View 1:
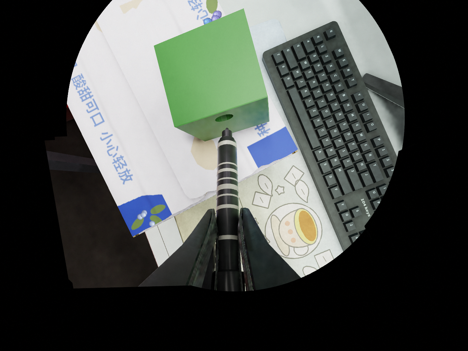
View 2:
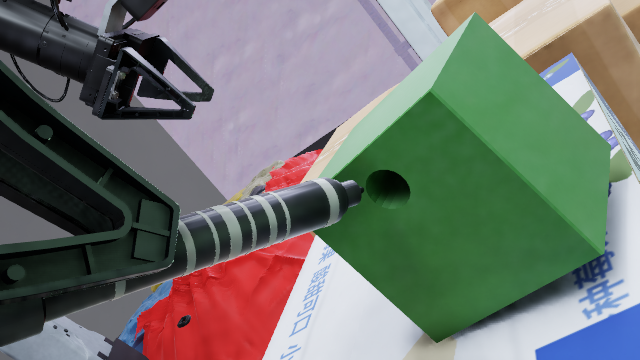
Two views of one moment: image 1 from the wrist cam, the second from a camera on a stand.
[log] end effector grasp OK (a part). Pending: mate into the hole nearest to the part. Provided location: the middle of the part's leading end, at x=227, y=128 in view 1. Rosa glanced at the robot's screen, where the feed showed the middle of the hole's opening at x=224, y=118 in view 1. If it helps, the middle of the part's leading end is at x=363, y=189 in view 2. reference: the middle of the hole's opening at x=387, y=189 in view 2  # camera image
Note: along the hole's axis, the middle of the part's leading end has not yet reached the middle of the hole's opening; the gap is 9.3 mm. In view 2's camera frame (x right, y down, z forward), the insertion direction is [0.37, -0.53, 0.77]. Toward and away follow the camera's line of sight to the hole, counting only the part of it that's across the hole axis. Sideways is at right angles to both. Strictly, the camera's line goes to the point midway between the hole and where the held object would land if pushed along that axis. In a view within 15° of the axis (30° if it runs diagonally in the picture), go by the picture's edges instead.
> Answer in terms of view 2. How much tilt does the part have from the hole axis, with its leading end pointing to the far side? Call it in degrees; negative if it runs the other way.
1
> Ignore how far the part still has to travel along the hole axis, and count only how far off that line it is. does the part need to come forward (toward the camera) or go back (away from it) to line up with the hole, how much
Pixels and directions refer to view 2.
back, 3.0 mm
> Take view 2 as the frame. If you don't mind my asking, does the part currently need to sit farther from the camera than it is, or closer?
farther
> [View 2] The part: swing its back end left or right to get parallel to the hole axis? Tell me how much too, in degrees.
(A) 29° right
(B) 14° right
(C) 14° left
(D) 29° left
A
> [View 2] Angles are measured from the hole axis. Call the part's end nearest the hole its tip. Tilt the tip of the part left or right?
Left
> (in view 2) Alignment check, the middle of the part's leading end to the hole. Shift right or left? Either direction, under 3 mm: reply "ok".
Right
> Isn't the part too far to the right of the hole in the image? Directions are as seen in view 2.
No
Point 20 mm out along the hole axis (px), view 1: x=231, y=145
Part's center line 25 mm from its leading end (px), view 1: x=227, y=159
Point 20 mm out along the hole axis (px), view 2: x=365, y=230
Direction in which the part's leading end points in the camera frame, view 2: [0.74, -0.21, 0.64]
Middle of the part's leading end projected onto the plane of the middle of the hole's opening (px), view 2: x=373, y=171
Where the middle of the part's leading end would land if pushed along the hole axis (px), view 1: x=223, y=115
